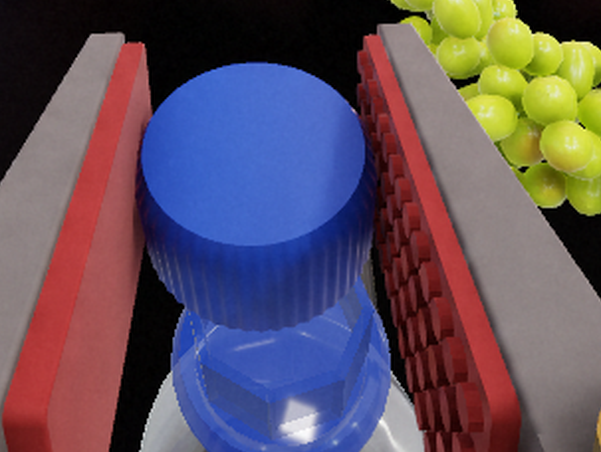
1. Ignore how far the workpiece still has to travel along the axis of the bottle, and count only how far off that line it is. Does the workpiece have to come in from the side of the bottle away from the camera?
Yes
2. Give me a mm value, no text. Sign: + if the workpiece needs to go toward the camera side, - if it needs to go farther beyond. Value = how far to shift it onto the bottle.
8
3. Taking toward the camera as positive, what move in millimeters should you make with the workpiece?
8 mm
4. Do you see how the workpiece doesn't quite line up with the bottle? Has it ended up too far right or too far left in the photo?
It's ended up too far left.
